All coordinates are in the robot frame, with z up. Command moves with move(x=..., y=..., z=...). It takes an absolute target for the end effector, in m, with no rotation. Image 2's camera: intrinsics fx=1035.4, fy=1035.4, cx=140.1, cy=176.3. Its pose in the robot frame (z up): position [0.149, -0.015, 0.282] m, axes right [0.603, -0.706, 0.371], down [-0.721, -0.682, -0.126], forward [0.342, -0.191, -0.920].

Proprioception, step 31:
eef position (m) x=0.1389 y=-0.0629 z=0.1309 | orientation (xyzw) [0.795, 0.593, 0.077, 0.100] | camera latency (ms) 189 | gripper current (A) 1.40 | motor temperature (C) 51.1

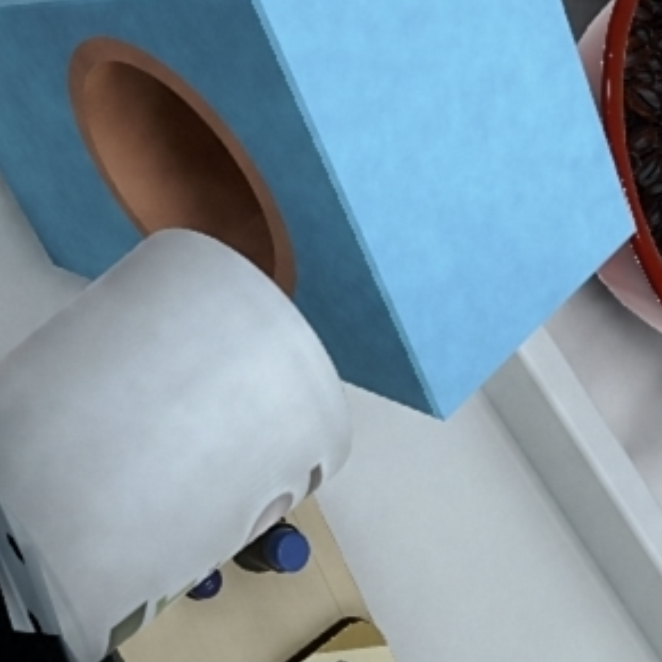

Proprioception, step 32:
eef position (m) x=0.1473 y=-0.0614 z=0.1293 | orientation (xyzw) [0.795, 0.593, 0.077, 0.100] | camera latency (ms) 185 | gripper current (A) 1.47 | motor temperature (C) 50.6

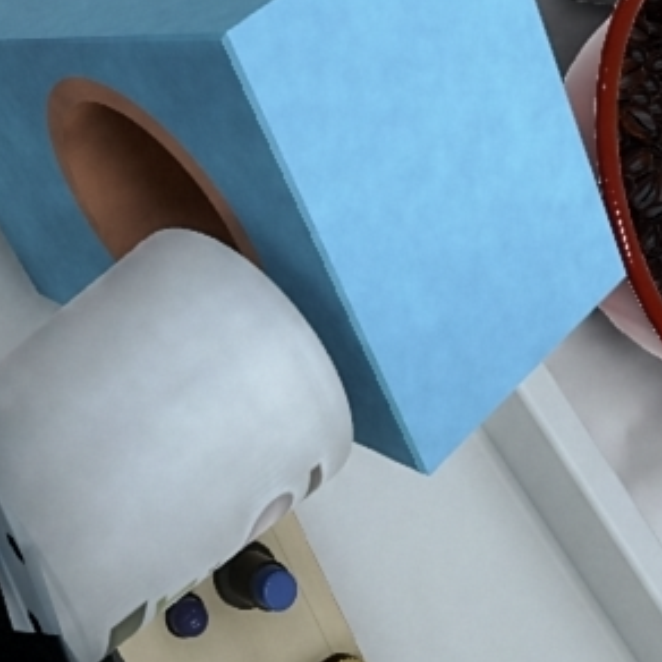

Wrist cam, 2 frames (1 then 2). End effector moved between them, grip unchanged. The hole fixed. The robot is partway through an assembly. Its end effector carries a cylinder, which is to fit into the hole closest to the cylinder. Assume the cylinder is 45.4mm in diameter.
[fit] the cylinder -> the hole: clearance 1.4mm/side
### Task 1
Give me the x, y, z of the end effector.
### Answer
x=0.1473 y=-0.0614 z=0.1293

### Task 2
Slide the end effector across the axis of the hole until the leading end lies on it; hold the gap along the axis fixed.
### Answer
move(x=0.1522, y=-0.0403, z=0.1144)

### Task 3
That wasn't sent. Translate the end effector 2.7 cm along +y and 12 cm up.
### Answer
move(x=0.1473, y=-0.0344, z=0.2493)
